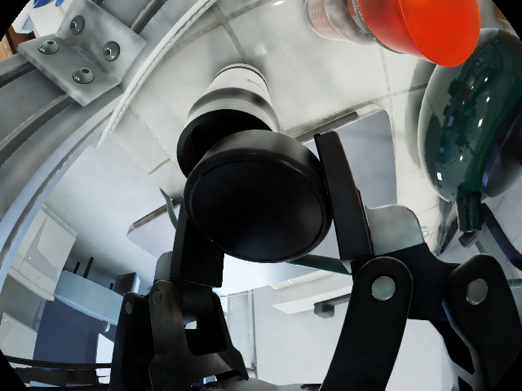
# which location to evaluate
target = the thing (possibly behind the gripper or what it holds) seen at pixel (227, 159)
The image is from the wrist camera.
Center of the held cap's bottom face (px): (261, 192)
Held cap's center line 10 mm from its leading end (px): (256, 212)
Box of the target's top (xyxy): [176, 108, 281, 197]
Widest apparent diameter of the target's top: 105 px
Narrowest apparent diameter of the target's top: 88 px
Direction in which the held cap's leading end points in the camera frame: [0.15, -0.62, 0.77]
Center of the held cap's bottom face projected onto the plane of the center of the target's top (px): (259, 168)
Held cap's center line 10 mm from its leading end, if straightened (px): (262, 214)
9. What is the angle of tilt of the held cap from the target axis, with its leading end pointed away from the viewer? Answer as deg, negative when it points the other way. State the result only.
4
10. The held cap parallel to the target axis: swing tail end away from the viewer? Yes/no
Yes
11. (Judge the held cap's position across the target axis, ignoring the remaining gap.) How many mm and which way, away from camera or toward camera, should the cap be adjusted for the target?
3.6 mm toward the camera.
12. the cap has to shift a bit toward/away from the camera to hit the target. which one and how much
toward, 3.6 mm
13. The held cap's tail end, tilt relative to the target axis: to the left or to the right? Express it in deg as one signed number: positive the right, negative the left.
-11
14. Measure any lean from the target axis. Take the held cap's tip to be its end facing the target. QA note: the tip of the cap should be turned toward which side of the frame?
Left
